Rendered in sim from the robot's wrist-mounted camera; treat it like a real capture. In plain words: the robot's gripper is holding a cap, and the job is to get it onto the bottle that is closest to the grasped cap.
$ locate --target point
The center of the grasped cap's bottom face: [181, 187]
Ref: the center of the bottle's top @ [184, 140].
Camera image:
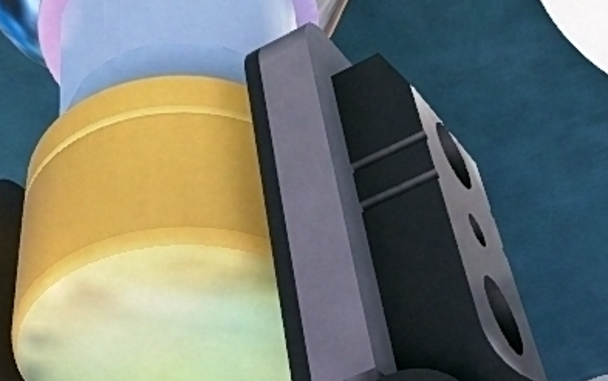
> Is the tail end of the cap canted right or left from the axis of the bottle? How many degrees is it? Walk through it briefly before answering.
Leading end at [181, 187]
20 mm back along its center line: [181, 350]
If it were straight, that would be at [185, 344]
The difference has a component of 3.6 px left
At about 11.0 px/mm, that's 3.6 / 11.0 = 0.3 mm
Its tail end leans asin(0.3 / 20) = 1° that way, so its leading end points right
Answer: left, 1°
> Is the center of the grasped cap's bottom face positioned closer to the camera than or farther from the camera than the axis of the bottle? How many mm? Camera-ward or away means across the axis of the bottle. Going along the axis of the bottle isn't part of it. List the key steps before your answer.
Leading end at [181, 187], bottle at [184, 140]
Gap along the axis ≈ 5.0 mm
Pushed straight on, it lands at [180, 155]
Its miss has a component of 14.7 px farther from the camera
Scale that way ≈ 6.89 px/mm
Offset = 14.7 / 6.89 = 2.1 mm
Answer: farther, 2.1 mm
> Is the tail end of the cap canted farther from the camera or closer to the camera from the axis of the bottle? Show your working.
Leading end at [181, 187]
20 mm back along its center line: [181, 350]
If it were straight, that would be at [185, 344]
The difference has a component of 6.1 px farther from the camera
At about 7.07 px/mm, that's 6.1 / 7.07 = 0.9 mm
Its tail end leans asin(0.9 / 20) = 3° that way, so its leading end points closer to the camera
Answer: farther
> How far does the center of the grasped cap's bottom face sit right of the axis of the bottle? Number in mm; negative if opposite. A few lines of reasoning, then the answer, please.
Leading end at [181, 187], bottle at [184, 140]
Gap along the axis ≈ 5.0 mm
Pushed straight on, it lands at [180, 155]
Its miss has a component of 4.0 px left
Scale that way ≈ 9.25 px/mm
Offset = 4.0 / 9.25 = 0.4 mm
Answer: -0.4
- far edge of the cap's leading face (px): [184, 285]
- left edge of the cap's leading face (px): [28, 190]
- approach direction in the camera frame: [-0.04, -0.58, 0.81]
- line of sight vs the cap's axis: 47°
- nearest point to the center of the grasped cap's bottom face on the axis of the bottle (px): [184, 173]
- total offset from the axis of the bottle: 2.2 mm
